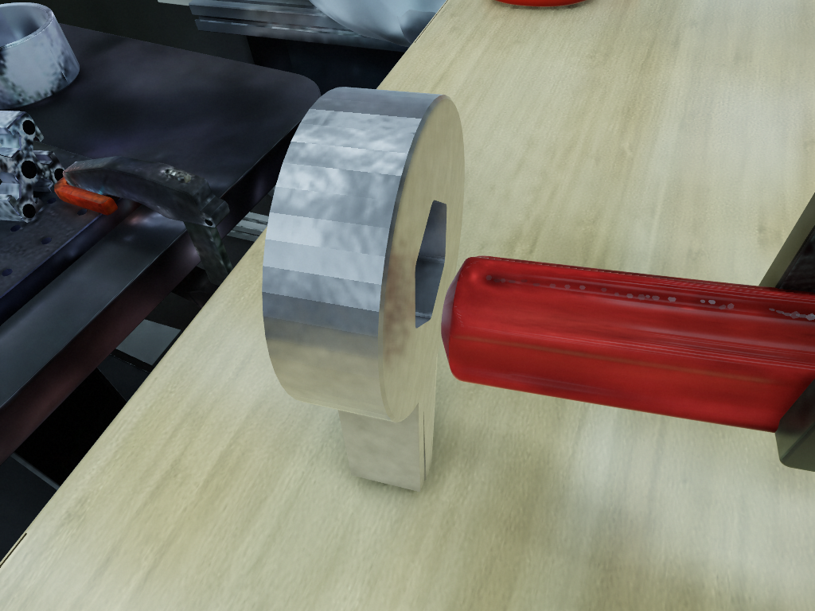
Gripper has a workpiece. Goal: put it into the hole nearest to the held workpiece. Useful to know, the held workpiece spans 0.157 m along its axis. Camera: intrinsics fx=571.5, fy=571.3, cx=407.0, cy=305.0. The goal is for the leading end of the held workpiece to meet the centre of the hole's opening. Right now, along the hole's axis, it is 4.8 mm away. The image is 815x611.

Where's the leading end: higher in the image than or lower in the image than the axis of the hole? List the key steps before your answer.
Leading end at (444, 312), hole at (431, 263)
Gap along the axis ≈ 4.8 mm
Pushed straight in, it lands at (422, 308)
Its miss has a component of 45.8 px down in the image
Scale that way ≈ 4.61 px/mm
Offset = 45.8 / 4.61 = 9.9 mm
=> lower
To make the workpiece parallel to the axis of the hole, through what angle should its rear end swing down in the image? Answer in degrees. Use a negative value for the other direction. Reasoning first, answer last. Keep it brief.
Leading end at (444, 312)
50 mm back along its center line: (698, 347)
If it were straight, that would be at (696, 354)
The difference has a component of 7.7 px up in the image
At about 5.17 px/mm, that's 7.7 / 5.17 = 1.5 mm
Its rear end leans asin(1.5 / 50) = 2° that way, so its leading end points down in the image
=> 2
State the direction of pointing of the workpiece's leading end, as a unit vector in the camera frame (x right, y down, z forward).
[-0.96, -0.13, 0.24]
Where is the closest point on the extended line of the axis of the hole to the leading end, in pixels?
(453, 267)
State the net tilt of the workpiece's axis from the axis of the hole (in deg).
2
